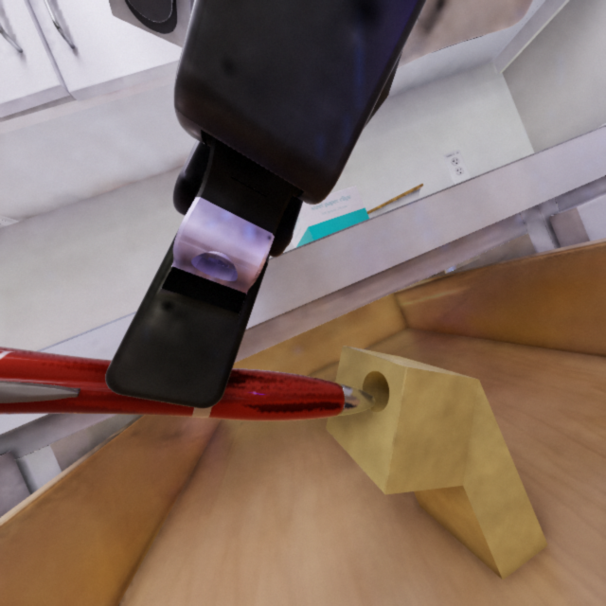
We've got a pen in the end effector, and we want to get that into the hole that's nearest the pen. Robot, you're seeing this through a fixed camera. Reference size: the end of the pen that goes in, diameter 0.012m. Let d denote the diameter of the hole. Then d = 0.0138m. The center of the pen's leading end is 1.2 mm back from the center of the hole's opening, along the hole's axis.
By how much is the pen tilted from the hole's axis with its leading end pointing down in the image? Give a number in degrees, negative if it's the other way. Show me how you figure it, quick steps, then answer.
Leading end at [371, 400]
50 mm back along its center line: [224, 392]
If it were straight, that would be at [224, 388]
The difference has a component of 4.6 px down in the image
At about 4.14 px/mm, that's 4.6 / 4.14 = 1.1 mm
Its rear end leans asin(1.1 / 50) = 1° that way, so its leading end points up in the image
Answer: -1

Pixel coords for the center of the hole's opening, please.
[374, 390]

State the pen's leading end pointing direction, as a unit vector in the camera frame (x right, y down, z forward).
[0.90, 0.22, 0.39]

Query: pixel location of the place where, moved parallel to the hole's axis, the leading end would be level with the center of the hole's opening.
[374, 401]

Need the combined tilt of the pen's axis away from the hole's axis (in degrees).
1°
